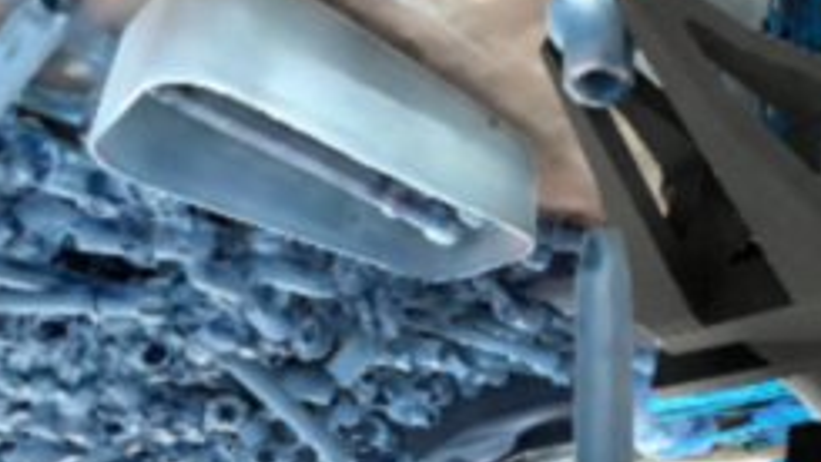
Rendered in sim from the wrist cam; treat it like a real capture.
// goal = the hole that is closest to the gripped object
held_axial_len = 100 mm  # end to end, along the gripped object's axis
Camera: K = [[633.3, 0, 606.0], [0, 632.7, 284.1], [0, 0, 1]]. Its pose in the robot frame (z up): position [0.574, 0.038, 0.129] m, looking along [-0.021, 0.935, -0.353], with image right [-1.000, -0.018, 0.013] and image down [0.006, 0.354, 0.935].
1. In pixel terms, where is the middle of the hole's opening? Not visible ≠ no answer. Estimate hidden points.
(599, 86)
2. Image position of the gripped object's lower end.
(602, 232)
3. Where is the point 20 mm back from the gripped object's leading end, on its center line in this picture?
(603, 336)
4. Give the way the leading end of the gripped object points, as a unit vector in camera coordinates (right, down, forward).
[-0.01, -0.98, 0.22]
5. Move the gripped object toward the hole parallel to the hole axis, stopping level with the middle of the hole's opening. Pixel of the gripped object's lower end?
(600, 85)
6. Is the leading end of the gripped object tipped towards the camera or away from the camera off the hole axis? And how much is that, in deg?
8.2 deg towards
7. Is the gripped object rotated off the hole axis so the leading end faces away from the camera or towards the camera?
Towards
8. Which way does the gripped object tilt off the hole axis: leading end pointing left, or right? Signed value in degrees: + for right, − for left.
0.2
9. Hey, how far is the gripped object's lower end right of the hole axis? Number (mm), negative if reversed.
0.4
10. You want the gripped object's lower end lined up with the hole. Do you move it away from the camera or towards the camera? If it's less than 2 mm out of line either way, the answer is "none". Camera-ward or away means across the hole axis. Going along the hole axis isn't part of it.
none
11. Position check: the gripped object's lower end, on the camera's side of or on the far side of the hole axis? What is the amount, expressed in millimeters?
0.4 mm to the camera's side
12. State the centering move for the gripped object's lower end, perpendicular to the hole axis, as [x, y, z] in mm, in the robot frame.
[0.4, 0.4, 0.0]
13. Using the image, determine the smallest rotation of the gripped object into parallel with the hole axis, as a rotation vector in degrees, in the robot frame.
[8, 0, 0]
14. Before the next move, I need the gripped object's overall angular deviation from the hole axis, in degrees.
8.2
